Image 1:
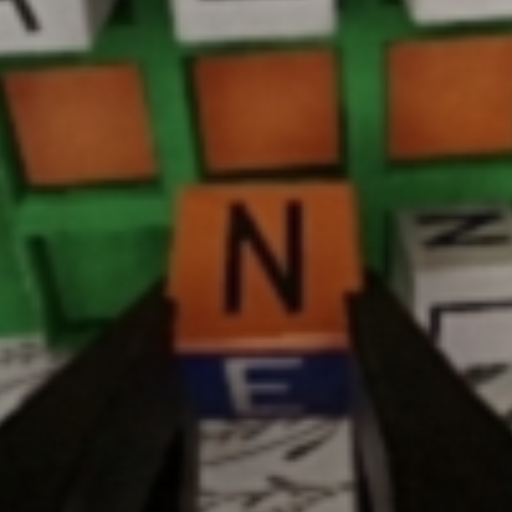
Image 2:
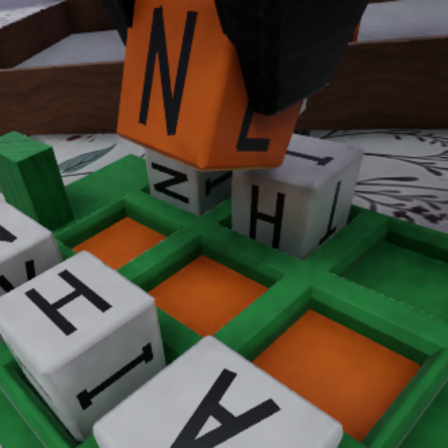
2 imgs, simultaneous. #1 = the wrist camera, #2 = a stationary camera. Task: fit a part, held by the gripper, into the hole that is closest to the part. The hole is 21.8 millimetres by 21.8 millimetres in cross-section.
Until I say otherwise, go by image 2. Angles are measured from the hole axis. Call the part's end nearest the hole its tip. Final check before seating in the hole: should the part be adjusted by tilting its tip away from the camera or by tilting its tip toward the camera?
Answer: It should be adjusted by tilting its tip 13° away from the camera.

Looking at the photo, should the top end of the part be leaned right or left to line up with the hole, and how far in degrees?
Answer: Left, 16°

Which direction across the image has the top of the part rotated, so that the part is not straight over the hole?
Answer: Right

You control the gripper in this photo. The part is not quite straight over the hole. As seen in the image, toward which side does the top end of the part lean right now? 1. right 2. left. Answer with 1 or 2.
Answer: 1
